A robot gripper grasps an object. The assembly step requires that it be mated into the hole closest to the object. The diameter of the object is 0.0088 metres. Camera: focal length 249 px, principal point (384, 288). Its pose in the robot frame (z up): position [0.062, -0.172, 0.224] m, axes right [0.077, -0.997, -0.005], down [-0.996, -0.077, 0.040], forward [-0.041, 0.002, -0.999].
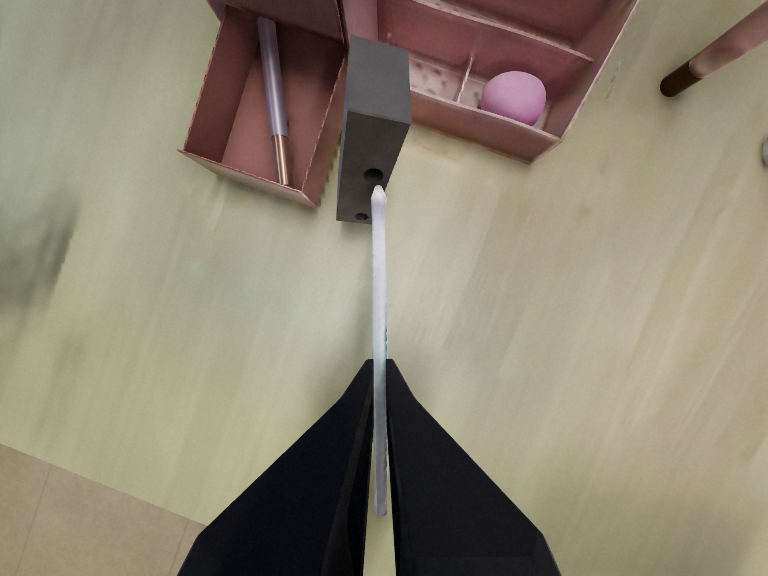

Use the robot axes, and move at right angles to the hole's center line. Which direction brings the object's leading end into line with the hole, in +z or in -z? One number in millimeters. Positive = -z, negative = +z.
-6.6
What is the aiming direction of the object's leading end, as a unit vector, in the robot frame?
[0.93, 0.09, -0.36]
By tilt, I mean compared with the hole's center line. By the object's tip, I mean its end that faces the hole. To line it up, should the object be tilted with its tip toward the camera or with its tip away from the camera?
Tilt it 4° with its tip toward the camera.
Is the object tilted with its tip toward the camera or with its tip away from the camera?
It's tilted 4° with its tip away from the camera.
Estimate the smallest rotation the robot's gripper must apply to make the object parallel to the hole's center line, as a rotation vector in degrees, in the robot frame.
[0, -4, 0]
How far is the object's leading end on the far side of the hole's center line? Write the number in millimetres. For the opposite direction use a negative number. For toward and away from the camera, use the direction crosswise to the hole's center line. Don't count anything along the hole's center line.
6.8
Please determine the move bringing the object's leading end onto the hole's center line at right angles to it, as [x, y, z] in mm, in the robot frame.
[1.8, 2.5, 6.6]
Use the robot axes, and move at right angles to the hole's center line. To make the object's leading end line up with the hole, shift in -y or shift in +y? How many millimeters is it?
2.5 mm +y
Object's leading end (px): (378, 187)
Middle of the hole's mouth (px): (373, 175)
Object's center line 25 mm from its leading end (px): (378, 226)
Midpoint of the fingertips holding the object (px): (380, 370)
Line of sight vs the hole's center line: 51°
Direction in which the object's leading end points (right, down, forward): [-0.01, -0.95, 0.32]
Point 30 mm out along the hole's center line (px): (373, 226)
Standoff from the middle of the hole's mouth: 2.4 mm
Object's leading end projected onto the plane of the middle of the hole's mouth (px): (378, 183)
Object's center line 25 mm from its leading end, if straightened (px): (378, 227)
